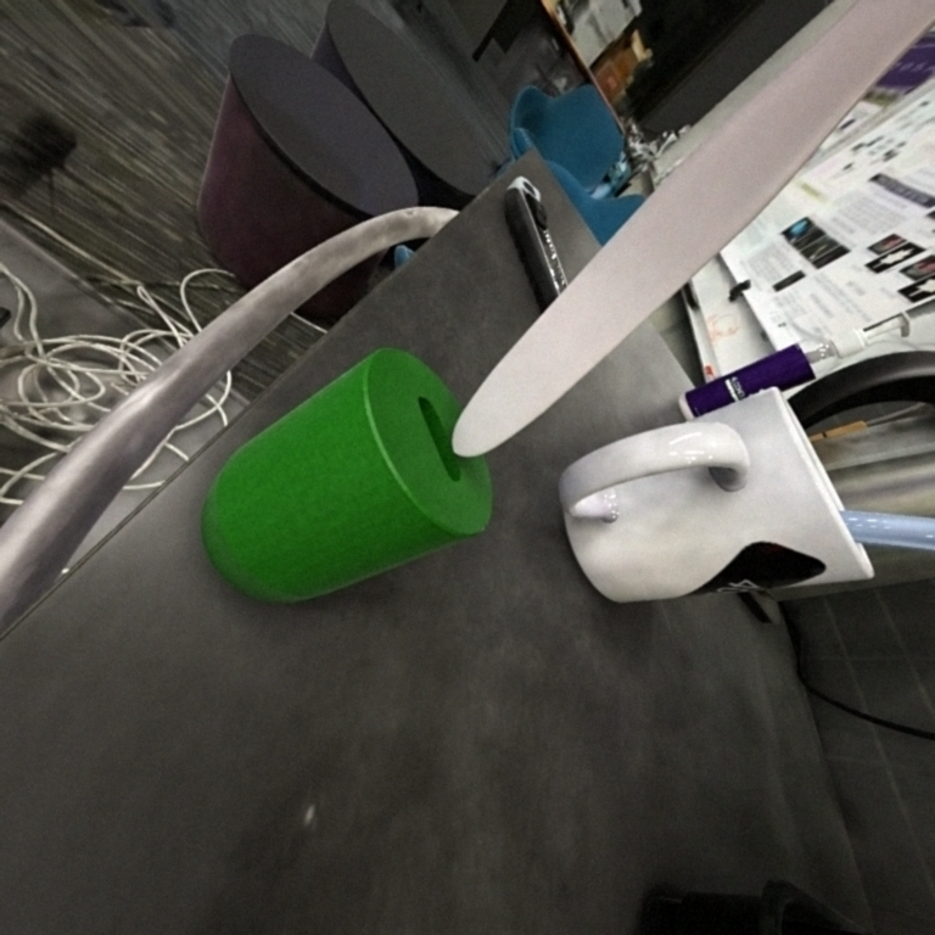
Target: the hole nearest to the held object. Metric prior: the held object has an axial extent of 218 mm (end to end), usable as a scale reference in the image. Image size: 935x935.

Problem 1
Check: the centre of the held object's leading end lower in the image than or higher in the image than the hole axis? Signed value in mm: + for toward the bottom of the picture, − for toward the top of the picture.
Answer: +4.2
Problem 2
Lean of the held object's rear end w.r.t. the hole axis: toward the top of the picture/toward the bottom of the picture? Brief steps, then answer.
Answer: Leading end at (456, 451)
50 mm back along its center line: (645, 260)
If it were straight, that would be at (694, 330)
The difference has a component of 85.8 px toward the top of the picture
At about 5.88 px/mm, that's 85.8 / 5.88 = 14.6 mm
Its rear end leans asin(14.6 / 50) = 17° that way, so its leading end points toward the bottom of the picture
Answer: Up
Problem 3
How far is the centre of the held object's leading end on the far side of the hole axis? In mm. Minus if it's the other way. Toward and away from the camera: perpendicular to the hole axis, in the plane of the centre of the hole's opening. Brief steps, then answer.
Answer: Leading end at (456, 451), hole at (440, 438)
Gap along the axis ≈ 1.0 mm
Pushed straight in, it lands at (452, 453)
Its miss has a component of 3.5 px to the far side
Scale that way ≈ 1.84 px/mm
Offset = 3.5 / 1.84 = 1.9 mm
Answer: +1.9
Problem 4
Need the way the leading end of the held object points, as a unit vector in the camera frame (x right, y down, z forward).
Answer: [-0.66, 0.64, 0.39]
